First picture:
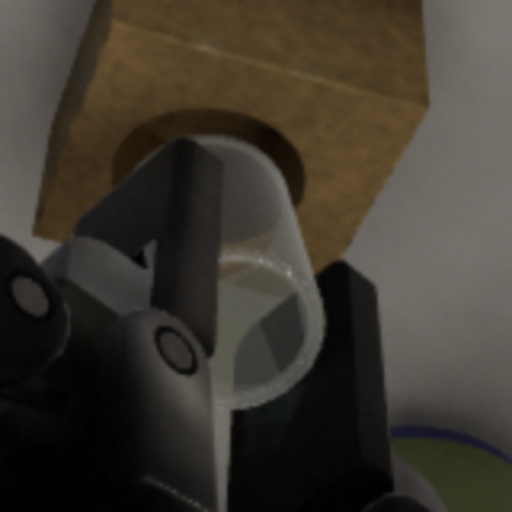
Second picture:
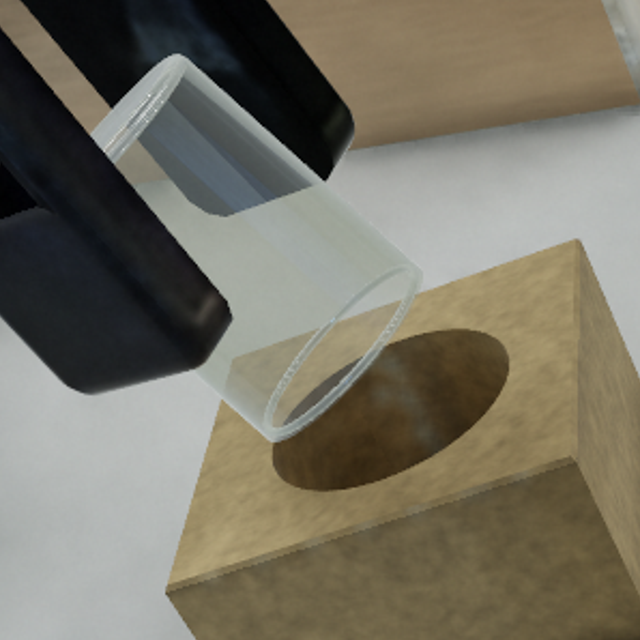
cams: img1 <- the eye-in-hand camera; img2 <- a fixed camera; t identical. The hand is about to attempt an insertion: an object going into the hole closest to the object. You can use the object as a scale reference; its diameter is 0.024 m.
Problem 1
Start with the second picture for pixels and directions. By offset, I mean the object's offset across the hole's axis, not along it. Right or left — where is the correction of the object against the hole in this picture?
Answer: Right

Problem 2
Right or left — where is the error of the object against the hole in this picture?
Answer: Left

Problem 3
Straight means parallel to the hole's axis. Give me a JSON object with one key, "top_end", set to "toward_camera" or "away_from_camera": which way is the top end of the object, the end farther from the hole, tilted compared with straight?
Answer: {"top_end": "away_from_camera"}

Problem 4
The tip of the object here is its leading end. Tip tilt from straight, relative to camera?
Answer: 10.4° toward the camera.

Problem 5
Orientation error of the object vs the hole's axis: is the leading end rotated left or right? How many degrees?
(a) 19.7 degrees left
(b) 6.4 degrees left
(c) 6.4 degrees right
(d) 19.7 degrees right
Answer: d

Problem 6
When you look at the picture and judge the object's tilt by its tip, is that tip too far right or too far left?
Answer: The tip is too far right.
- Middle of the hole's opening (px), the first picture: [208, 178]
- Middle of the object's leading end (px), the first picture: [204, 212]
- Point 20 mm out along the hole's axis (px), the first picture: [200, 286]
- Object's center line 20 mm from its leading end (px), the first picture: [221, 284]
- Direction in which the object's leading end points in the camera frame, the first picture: [-0.11, -0.41, 0.91]
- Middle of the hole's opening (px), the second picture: [389, 406]
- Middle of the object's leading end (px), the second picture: [343, 353]
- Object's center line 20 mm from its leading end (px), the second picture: [196, 222]
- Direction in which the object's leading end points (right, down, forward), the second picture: [0.69, 0.60, 0.42]
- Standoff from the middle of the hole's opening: 8.1 mm
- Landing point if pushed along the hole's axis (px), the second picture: [376, 414]
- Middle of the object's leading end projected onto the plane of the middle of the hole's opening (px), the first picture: [207, 171]
